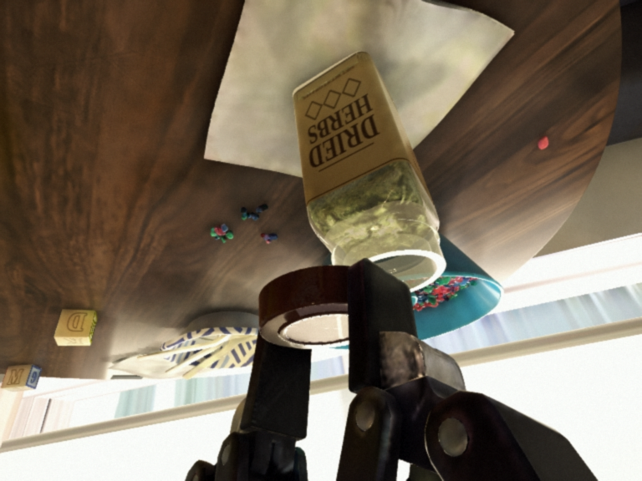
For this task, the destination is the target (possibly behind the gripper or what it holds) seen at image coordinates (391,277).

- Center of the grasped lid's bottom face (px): (322, 295)
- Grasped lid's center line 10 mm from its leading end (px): (325, 322)
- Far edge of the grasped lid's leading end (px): (331, 317)
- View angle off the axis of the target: 66.1°
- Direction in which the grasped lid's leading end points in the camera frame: [-0.09, -0.82, 0.56]
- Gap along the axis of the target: 2 mm
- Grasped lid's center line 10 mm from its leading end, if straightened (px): (326, 323)
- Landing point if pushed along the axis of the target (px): (322, 290)
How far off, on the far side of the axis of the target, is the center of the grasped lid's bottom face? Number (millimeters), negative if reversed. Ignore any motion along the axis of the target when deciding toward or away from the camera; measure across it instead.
0
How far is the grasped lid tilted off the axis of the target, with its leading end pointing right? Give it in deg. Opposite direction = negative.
+1.4
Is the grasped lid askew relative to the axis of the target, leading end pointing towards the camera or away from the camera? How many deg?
1.8° away
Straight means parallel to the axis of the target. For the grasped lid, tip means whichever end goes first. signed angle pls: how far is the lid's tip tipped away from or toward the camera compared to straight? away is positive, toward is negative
+1.8°
